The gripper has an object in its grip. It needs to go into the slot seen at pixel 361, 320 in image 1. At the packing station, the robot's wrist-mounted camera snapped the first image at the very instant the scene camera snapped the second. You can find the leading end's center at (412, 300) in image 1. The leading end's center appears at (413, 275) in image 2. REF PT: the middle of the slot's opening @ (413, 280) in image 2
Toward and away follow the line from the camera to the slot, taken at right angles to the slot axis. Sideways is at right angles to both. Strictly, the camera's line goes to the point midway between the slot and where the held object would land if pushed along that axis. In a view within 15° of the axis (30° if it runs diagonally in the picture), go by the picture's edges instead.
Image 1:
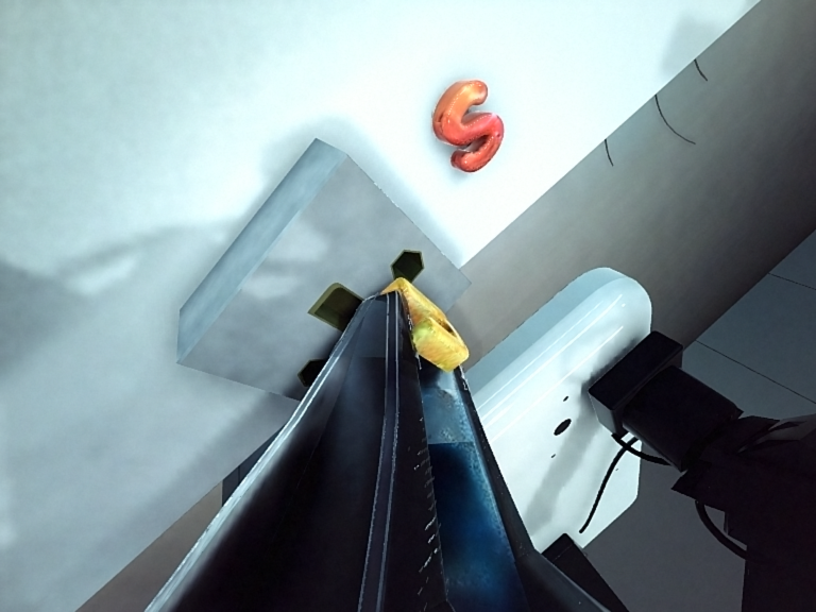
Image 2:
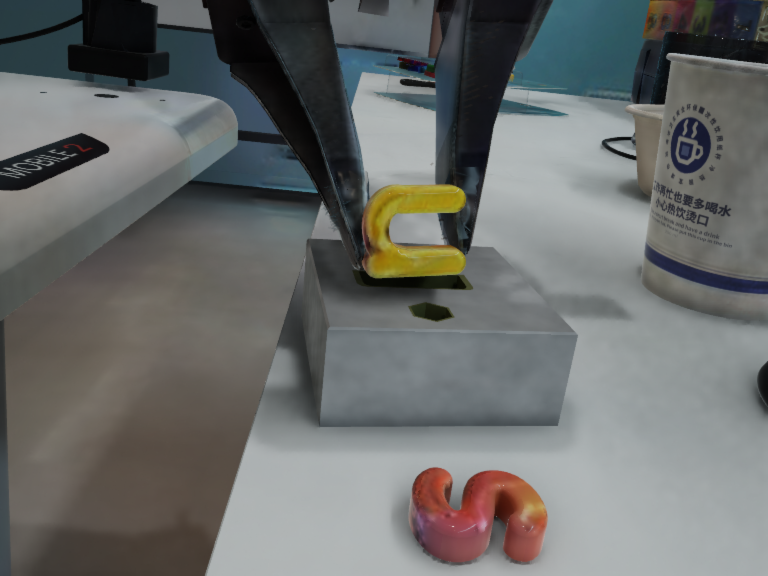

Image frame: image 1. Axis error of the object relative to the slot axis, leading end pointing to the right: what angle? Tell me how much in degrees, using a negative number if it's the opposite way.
7
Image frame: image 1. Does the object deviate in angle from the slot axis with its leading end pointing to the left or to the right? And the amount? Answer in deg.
Right, 7°
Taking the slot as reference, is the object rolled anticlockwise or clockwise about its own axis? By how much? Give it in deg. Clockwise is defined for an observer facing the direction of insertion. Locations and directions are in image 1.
Clockwise, 2°
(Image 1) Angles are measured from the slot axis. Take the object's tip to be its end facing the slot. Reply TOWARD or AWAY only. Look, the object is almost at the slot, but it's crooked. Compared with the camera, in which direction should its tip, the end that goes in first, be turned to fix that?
AWAY
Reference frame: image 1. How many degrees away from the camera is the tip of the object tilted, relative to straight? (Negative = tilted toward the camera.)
-7°
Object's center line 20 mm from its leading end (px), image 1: (447, 353)
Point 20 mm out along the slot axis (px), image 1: (391, 364)
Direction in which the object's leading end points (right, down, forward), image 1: [-0.41, -0.64, 0.65]
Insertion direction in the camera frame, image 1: [-0.46, -0.50, 0.73]
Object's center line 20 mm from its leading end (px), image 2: (414, 190)
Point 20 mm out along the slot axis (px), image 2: (422, 205)
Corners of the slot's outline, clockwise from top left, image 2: (358, 271), (458, 275), (468, 289), (364, 285)
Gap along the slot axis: 7 mm
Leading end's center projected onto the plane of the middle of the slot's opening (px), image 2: (410, 301)
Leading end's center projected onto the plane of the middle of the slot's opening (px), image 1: (401, 289)
